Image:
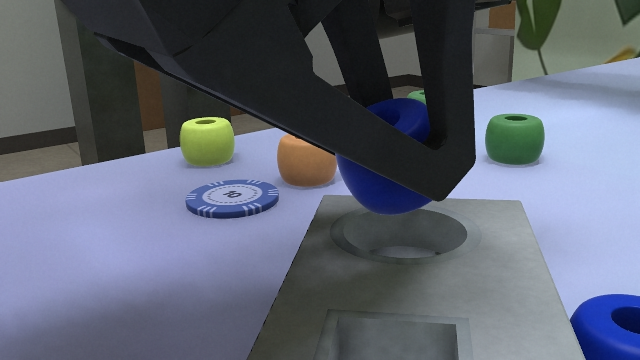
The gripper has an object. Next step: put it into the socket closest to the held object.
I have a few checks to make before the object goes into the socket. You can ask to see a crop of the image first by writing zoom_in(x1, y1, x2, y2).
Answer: zoom_in(280, 110, 500, 330)
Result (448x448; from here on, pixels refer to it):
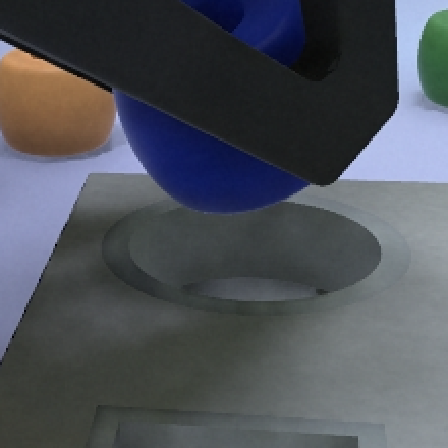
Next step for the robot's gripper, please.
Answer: Tilt the object's upper end 19 deg right and 16 deg away from the camera, pivoting on its leading end. Then guide it straight in.
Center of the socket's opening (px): (253, 245)
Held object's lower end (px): (257, 158)
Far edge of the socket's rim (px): (254, 198)
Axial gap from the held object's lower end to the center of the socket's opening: 12.4 mm
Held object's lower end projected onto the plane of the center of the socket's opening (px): (255, 245)
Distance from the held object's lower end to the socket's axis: 0.3 mm
